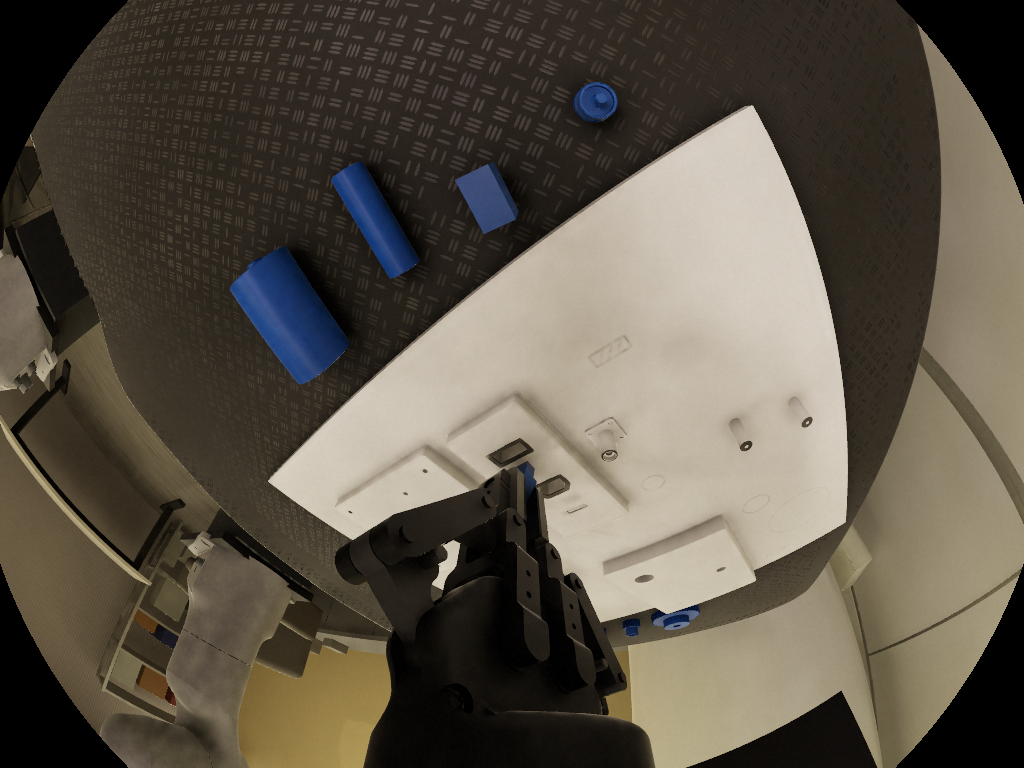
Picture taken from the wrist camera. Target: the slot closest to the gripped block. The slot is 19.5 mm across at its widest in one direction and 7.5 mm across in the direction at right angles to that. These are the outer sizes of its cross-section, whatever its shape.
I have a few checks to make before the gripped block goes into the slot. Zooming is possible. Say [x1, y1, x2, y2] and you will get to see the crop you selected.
[480, 400, 580, 500]
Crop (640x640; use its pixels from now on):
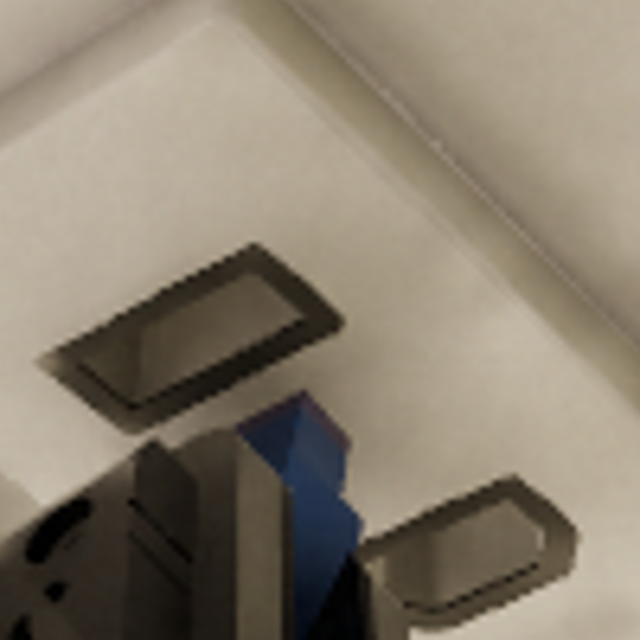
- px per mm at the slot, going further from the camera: 8.2
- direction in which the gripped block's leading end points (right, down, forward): [0.14, -0.46, 0.88]
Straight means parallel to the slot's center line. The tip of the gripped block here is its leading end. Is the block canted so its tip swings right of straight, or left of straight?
Right
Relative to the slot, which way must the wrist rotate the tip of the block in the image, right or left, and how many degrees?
Left, 5 degrees
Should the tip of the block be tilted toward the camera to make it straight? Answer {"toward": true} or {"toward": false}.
{"toward": true}
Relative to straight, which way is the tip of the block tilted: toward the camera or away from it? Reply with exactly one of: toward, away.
away
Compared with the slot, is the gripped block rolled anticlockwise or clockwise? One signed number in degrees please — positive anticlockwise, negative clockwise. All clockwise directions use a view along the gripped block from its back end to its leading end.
0
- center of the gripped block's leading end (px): (242, 458)
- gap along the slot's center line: 4 mm
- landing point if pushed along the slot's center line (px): (244, 421)
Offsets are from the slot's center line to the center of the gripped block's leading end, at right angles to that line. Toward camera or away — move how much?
9 mm toward the camera.
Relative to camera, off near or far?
Far
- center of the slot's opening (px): (190, 343)
